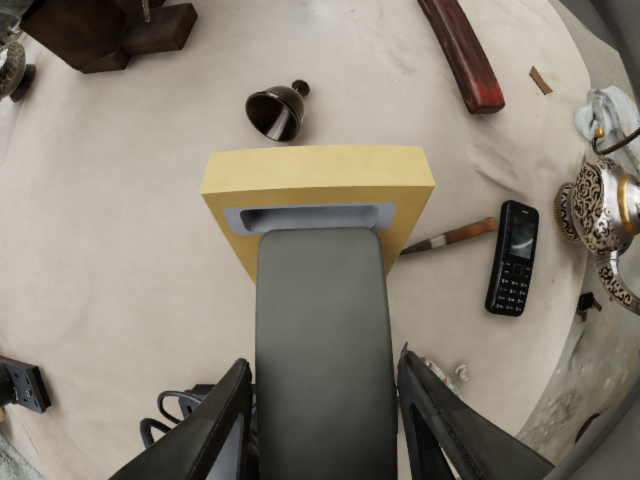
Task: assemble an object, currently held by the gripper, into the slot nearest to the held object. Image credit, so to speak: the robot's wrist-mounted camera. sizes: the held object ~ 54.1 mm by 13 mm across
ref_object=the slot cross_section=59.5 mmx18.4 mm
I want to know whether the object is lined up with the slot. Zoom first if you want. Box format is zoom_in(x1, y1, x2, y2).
zoom_in(100, 100, 480, 480)
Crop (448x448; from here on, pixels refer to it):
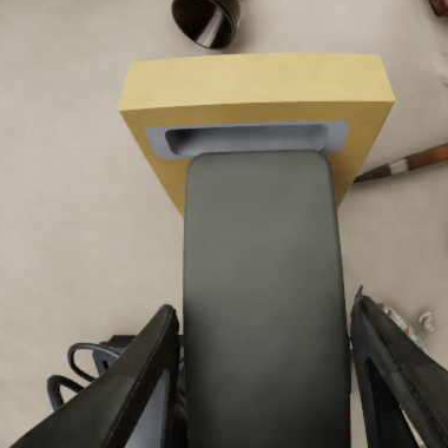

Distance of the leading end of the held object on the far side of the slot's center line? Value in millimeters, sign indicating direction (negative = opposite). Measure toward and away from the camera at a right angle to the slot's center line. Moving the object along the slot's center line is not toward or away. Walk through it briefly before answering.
Leading end at (258, 155), slot at (247, 140)
Gap along the axis ≈ 1.9 mm
Pushed straight in, it lands at (257, 151)
Its miss has a component of 10.7 px farther from the camera
Scale that way ≈ 1.41 px/mm
Offset = 10.7 / 1.41 = 7.6 mm
Answer: 7.6

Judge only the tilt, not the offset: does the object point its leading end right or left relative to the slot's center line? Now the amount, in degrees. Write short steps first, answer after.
Leading end at (258, 155)
50 mm back along its center line: (263, 288)
If it were straight, that would be at (263, 287)
The difference has a component of 0.6 px right
At about 3.0 px/mm, that's 0.6 / 3.0 = 0.2 mm
Its tail end leans asin(0.2 / 50) = 0° that way
Answer: 0°

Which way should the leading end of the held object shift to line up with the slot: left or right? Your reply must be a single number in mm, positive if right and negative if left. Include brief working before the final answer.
Leading end at (258, 155), slot at (247, 140)
Gap along the axis ≈ 1.9 mm
Pushed straight in, it lands at (257, 151)
Its miss has a component of 10.5 px right
Scale that way ≈ 2.65 px/mm
Offset = 10.5 / 2.65 = 4.0 mm
Answer: -4.0

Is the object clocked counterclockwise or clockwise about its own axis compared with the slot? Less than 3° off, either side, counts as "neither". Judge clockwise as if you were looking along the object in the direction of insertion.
neither

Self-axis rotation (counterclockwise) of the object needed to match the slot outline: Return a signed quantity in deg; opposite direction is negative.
0

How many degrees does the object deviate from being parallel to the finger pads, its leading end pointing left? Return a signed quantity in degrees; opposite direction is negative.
1

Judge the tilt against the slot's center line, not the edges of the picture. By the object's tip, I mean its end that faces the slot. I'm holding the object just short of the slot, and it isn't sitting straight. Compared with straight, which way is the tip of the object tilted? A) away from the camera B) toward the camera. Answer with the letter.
B

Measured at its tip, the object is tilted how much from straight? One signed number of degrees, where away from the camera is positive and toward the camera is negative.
-5°

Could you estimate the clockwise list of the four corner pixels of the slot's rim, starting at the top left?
(162, 130), (331, 124), (323, 151), (173, 156)

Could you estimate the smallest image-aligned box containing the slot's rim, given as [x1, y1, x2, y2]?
[162, 124, 331, 156]

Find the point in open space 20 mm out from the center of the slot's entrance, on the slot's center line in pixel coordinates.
(248, 190)
